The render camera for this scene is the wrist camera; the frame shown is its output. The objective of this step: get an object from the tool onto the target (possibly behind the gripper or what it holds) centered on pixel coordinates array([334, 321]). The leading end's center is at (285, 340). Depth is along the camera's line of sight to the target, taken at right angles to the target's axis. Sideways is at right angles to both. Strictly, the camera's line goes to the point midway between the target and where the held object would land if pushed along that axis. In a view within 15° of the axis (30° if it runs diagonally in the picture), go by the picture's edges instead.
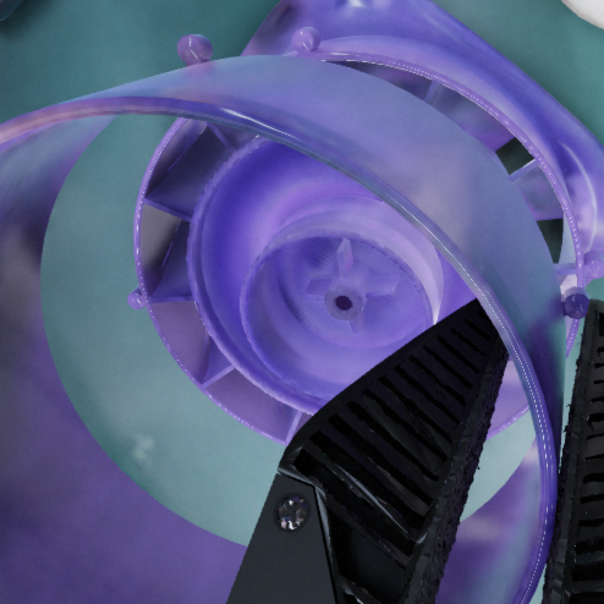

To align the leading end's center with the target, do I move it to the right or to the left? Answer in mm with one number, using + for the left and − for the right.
-8.3
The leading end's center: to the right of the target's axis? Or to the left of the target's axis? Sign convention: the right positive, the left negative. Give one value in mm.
-8.3
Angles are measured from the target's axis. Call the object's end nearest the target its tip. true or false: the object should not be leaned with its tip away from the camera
true
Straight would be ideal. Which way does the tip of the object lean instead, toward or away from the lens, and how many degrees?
Away from the lens, 5.6°
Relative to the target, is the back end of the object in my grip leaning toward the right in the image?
No
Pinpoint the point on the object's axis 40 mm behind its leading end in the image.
(209, 439)
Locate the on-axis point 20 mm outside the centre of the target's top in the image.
(313, 366)
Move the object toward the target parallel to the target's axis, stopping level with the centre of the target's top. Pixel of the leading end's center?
(303, 309)
